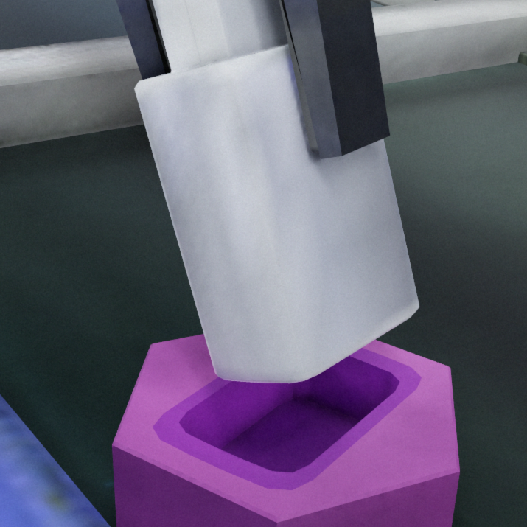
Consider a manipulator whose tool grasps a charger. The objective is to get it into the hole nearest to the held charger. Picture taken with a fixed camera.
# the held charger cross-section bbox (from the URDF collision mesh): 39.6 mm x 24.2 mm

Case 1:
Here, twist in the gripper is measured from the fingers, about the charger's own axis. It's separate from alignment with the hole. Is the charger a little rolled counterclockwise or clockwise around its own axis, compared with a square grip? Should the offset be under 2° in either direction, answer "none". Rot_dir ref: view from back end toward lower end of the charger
Clockwise
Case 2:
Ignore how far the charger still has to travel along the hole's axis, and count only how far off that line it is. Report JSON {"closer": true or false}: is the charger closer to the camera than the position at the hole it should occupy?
{"closer": true}
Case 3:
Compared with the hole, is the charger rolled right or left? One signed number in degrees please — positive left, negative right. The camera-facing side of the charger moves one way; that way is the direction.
5
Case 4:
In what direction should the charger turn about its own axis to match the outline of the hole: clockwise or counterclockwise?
Counterclockwise
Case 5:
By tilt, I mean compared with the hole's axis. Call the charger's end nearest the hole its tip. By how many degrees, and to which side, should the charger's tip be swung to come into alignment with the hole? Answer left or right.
17 degrees, left
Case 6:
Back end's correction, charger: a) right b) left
a
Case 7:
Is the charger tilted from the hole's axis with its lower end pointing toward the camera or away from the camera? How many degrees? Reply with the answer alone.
Toward, 13°
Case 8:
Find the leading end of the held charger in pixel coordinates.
(321, 344)
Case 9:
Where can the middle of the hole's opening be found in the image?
(294, 401)
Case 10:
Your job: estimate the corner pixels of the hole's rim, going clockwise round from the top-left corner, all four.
(166, 425), (296, 336), (409, 378), (290, 480)
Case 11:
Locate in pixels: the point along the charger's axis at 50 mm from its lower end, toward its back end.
(255, 79)
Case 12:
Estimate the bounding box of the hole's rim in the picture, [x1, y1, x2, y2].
[166, 336, 409, 480]
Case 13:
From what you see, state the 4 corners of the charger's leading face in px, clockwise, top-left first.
(205, 382), (336, 309), (430, 308), (302, 387)
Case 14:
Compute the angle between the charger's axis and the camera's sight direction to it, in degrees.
74°
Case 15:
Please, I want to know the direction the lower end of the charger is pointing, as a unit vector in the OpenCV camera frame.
[0.22, 0.92, 0.31]
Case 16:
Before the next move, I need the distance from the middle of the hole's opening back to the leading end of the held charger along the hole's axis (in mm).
15.7 mm
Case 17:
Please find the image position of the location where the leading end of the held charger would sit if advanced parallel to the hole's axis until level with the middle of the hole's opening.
(316, 412)
